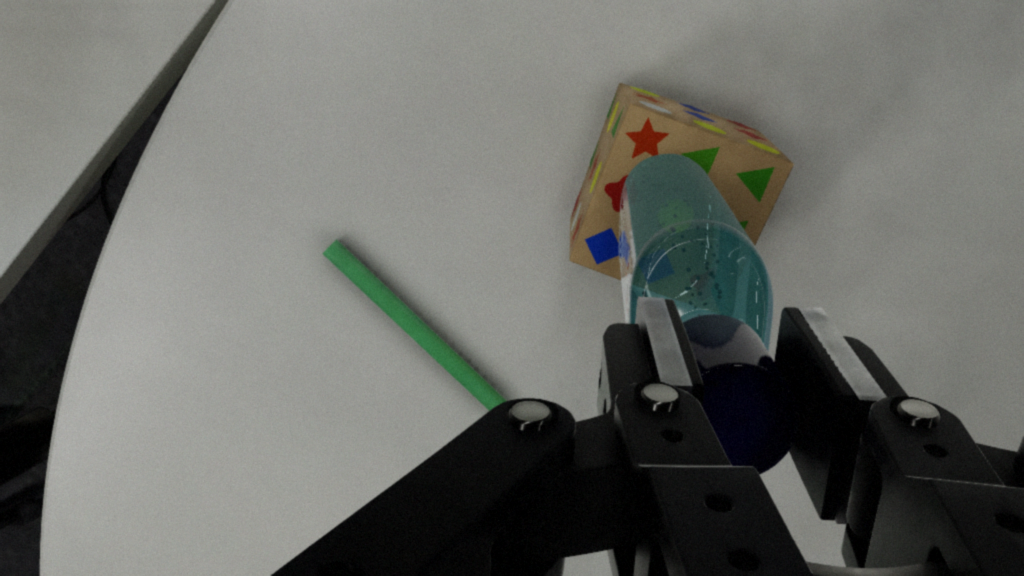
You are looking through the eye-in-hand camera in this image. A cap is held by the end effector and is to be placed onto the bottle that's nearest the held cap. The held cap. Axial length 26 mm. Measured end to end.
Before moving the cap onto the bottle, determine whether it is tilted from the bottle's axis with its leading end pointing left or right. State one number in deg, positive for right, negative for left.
-1
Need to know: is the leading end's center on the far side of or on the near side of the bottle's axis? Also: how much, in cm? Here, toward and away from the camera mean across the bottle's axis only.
far side, 0.01 cm
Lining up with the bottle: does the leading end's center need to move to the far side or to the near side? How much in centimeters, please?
near side, 0.01 cm
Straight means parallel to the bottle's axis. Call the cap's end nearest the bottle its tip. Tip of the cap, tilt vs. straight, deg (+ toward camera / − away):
-2°
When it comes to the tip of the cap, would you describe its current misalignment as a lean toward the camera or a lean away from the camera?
Away
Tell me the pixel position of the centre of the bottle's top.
[705, 346]
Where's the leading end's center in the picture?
[711, 365]
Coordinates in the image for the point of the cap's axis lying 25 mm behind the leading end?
[731, 421]
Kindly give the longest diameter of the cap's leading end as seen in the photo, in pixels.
112 px
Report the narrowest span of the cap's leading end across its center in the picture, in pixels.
100 px
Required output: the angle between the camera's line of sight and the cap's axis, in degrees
24°
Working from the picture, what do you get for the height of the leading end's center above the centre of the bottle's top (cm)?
0.92 cm
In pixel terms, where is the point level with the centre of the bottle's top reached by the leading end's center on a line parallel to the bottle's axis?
[705, 346]
